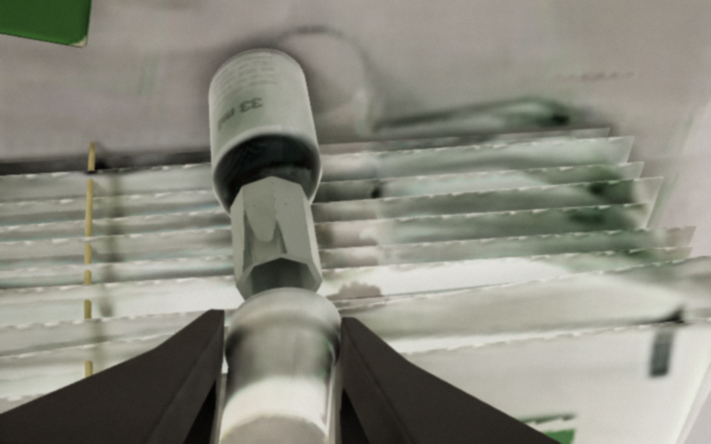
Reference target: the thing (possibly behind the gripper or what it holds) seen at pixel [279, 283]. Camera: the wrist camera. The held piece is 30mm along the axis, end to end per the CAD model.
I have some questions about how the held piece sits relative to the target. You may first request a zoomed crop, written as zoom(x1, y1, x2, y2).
zoom(130, 134, 440, 444)
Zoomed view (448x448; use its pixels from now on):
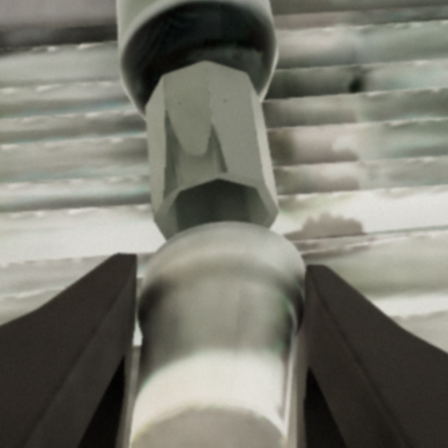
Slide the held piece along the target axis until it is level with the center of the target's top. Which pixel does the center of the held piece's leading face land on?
[218, 229]
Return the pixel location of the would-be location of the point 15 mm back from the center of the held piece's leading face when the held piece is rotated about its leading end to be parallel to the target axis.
[236, 366]
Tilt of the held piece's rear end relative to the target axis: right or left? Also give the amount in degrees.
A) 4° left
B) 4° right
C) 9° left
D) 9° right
C
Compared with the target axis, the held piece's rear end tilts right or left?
Left
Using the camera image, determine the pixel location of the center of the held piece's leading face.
[224, 276]
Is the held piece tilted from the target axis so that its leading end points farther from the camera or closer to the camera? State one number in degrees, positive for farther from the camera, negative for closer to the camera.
+6
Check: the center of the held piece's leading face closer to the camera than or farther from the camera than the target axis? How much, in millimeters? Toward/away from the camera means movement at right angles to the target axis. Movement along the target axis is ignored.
3 mm farther
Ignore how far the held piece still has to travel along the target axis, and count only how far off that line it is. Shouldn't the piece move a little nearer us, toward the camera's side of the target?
Yes
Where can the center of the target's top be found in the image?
[217, 216]
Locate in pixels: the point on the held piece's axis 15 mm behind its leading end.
[216, 359]
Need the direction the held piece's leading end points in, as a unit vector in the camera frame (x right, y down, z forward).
[0.00, -0.60, 0.80]
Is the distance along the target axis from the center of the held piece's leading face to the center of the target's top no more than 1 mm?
No
